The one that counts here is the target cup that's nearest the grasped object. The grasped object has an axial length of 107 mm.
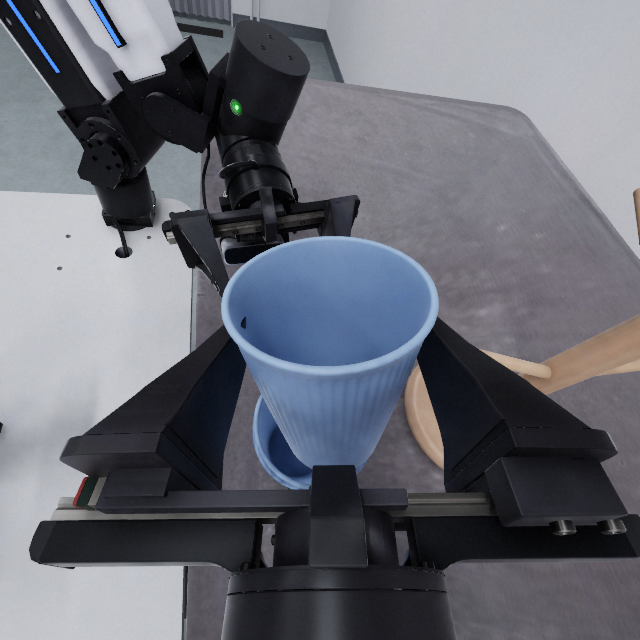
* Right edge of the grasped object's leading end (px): (377, 424)
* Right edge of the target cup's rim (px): (372, 422)
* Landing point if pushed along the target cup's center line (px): (326, 433)

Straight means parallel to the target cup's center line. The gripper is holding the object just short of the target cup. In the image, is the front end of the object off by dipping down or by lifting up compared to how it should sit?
down

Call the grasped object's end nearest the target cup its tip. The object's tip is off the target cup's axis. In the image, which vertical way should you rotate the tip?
Up
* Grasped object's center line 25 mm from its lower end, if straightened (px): (342, 417)

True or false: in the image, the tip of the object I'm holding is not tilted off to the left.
True

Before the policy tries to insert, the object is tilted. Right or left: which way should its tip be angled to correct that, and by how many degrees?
Left, 13 degrees
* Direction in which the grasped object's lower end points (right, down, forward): [0.04, 0.73, 0.68]

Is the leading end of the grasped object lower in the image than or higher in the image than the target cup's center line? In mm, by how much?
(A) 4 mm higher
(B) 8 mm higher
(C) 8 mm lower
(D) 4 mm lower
C

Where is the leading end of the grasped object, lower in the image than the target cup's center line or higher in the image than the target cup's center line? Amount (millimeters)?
8 mm lower
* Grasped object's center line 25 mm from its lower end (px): (331, 405)
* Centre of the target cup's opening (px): (316, 420)
